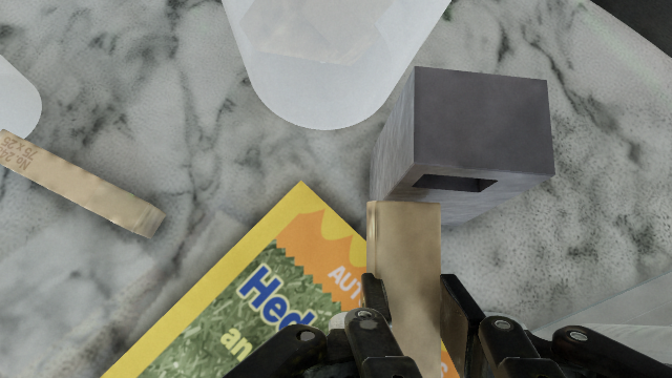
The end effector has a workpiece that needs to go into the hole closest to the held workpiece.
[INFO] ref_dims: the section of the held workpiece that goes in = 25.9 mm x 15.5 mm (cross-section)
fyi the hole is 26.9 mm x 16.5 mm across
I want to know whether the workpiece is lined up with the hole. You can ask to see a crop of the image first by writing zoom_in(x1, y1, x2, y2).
zoom_in(230, 98, 510, 378)
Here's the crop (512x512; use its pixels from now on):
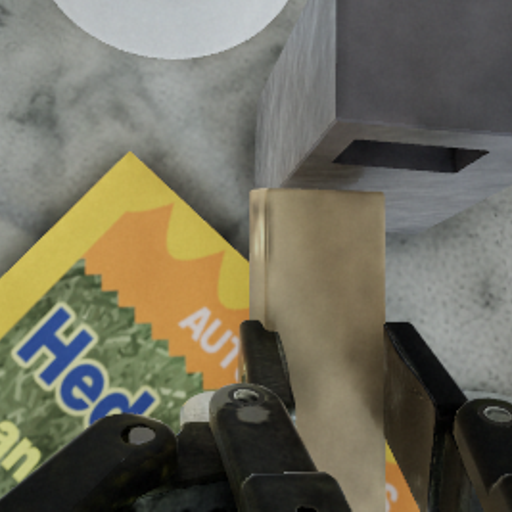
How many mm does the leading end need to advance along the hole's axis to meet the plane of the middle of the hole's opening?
4.7 mm
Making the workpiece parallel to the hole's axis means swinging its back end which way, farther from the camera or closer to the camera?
Closer
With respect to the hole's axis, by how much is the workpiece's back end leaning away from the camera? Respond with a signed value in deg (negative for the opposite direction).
+14
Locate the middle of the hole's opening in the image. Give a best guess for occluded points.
(407, 157)
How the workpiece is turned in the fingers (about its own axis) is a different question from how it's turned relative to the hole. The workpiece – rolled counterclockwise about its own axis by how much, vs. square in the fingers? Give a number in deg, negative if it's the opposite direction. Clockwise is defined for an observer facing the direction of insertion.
-8
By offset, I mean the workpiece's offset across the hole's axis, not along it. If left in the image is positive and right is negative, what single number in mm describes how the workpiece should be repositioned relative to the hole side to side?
-18.8 mm
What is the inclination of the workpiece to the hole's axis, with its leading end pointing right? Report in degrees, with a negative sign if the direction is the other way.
+1
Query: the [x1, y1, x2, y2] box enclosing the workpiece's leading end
[248, 188, 386, 192]
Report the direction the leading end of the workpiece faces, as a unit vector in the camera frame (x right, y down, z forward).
[0.02, -1.00, 0.05]
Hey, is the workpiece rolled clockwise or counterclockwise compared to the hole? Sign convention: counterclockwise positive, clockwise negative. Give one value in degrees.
-4
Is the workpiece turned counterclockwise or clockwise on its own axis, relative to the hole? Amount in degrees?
Clockwise, 4 deg
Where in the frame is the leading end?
(315, 190)
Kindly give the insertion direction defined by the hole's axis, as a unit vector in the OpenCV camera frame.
[0.06, -0.96, 0.28]
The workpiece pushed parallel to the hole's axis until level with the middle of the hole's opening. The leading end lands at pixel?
(315, 169)
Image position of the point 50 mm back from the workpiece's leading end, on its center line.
(311, 428)
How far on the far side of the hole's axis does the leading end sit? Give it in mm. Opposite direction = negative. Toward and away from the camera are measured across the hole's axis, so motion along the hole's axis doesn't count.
+8.4
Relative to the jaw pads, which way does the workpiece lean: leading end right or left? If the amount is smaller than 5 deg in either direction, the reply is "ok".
ok
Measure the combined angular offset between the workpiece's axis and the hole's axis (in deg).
14 deg
